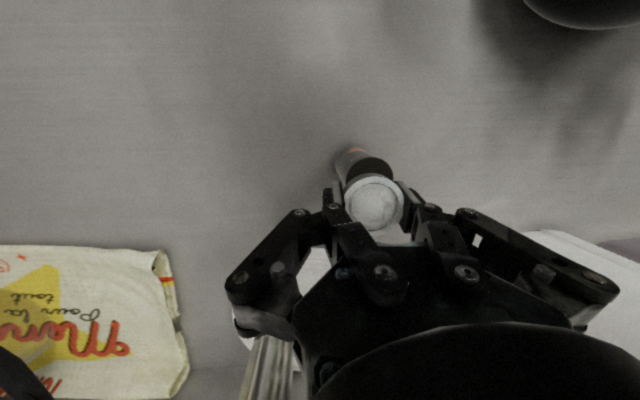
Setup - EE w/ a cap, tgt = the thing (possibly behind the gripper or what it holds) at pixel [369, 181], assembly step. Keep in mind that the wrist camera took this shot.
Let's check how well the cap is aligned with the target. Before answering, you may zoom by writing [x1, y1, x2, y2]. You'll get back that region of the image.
[280, 130, 410, 260]
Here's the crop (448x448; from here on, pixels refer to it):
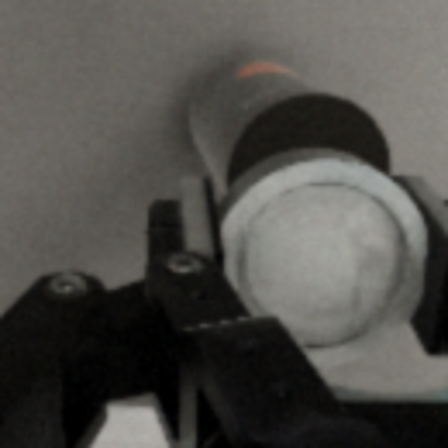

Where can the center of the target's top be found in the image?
[308, 176]

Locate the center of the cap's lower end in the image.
[307, 248]

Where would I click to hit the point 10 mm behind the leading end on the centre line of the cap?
[317, 263]

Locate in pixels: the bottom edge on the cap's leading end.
[301, 341]

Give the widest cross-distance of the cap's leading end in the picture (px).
205

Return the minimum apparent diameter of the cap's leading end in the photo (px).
190

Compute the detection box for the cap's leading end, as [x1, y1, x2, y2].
[207, 148, 408, 341]

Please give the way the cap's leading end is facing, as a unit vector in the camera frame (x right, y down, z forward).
[0.02, -0.27, 0.96]

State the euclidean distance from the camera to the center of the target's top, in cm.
19.1 cm

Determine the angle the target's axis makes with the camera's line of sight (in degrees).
20

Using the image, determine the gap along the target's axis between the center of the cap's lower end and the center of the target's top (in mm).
35.9

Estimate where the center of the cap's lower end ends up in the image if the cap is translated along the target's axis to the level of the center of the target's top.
[271, 199]

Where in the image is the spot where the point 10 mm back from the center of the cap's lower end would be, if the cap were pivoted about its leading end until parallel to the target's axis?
[320, 265]

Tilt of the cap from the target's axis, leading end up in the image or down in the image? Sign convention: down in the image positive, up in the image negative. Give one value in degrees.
3

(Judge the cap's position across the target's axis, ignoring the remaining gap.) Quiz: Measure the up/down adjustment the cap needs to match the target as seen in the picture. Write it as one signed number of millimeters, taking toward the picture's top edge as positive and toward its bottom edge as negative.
+5.6 mm

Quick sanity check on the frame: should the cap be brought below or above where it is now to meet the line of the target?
Above
